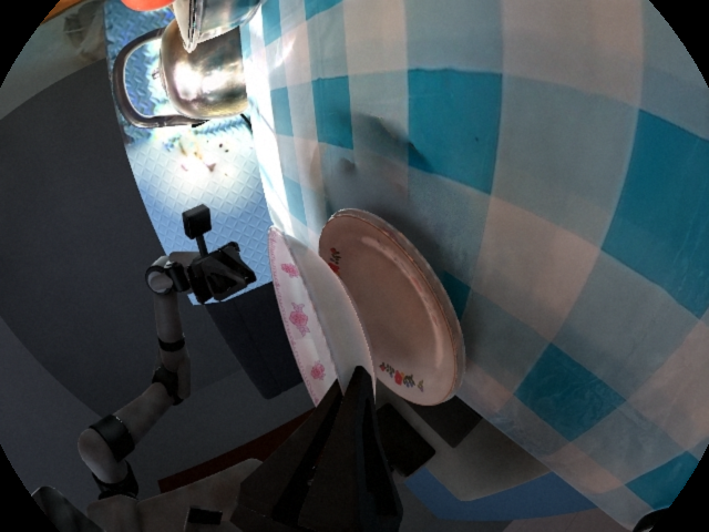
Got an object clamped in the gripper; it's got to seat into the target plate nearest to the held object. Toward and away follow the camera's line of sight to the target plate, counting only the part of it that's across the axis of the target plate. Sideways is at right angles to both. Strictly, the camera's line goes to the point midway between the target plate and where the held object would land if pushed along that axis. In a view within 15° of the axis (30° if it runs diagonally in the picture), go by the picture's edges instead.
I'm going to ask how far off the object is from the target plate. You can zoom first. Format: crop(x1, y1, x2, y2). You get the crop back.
crop(140, 140, 480, 480)
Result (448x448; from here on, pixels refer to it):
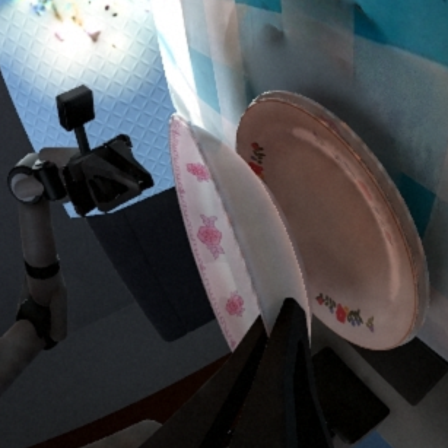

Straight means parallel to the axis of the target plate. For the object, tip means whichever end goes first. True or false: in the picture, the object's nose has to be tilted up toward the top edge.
True

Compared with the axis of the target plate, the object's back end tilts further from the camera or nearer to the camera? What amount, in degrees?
0°

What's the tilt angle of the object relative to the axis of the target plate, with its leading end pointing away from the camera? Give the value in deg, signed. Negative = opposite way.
0

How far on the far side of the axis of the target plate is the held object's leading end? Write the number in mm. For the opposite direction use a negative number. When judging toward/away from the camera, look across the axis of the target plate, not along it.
1.3
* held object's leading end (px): [268, 254]
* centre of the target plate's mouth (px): [308, 232]
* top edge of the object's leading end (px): [239, 175]
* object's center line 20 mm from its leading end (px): [236, 265]
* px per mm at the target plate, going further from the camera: 0.7
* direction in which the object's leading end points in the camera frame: [0.89, -0.25, 0.38]
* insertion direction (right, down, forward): [0.82, -0.39, 0.43]
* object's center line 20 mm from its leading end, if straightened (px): [239, 270]
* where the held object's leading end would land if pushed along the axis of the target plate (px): [306, 232]
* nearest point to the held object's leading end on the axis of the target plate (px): [269, 255]
